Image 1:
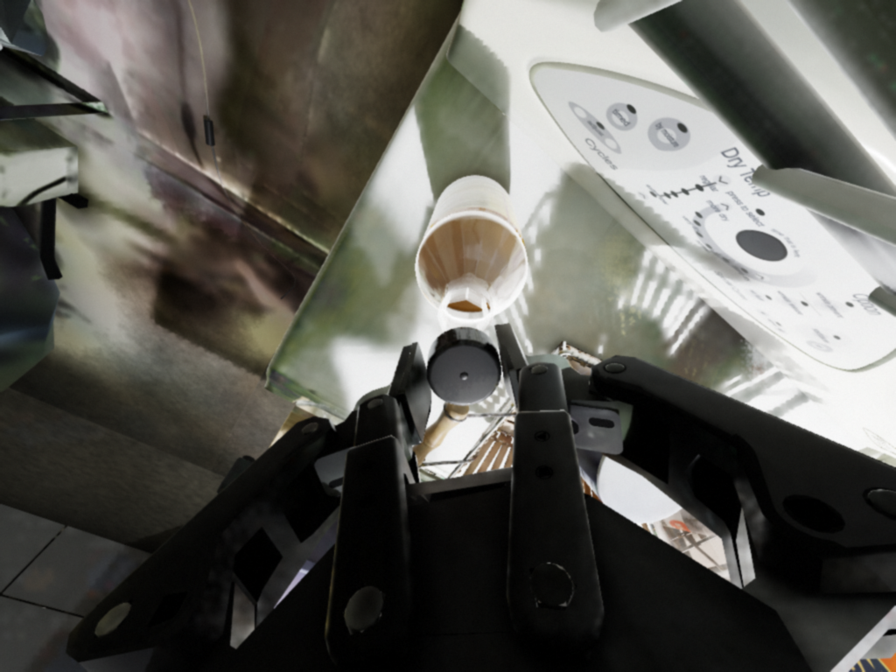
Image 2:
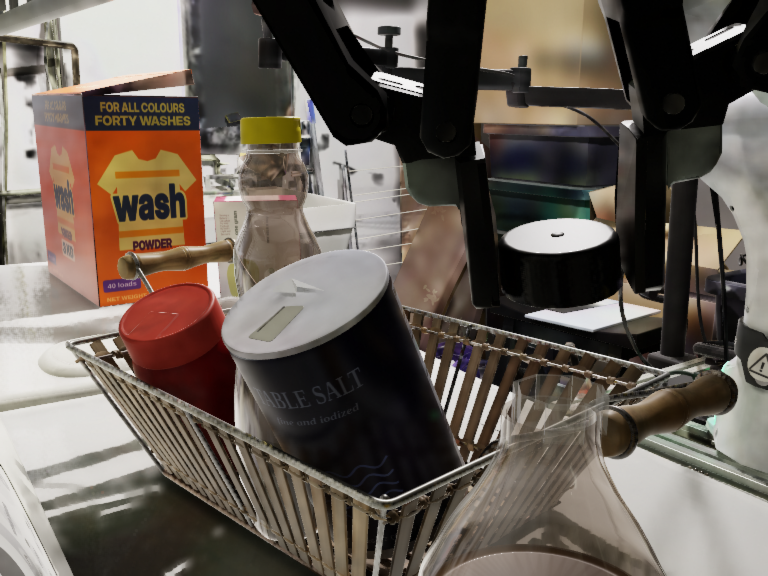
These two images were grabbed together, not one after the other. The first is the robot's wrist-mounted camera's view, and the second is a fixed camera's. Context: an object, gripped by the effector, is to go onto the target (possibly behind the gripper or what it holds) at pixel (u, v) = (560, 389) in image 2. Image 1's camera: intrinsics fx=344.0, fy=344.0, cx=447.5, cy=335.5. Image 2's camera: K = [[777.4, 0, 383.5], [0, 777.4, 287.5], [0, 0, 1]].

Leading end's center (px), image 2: [560, 284]
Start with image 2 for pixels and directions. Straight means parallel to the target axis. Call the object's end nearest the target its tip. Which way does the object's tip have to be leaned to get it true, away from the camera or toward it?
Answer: Toward
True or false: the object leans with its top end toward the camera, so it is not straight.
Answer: True
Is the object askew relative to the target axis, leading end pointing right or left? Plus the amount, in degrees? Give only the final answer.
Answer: 5° right
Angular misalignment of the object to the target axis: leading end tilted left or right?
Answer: Right
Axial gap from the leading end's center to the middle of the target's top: 27 mm
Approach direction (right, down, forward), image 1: [0.09, -0.58, 0.81]
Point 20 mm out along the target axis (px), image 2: [564, 313]
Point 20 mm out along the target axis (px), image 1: [460, 344]
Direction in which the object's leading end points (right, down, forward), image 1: [0.03, -0.42, 0.91]
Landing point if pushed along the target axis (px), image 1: [466, 324]
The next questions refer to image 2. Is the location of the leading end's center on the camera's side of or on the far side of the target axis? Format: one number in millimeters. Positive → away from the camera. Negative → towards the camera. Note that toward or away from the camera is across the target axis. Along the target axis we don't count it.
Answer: +3
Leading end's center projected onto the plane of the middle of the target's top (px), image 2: [554, 385]
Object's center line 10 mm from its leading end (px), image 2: [559, 247]
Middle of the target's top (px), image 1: [462, 319]
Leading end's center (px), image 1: [463, 359]
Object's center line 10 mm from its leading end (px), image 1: [463, 371]
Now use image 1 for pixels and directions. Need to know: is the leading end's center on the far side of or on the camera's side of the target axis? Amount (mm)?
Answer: 2 mm to the far side
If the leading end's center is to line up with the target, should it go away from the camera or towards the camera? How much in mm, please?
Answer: 2 mm towards
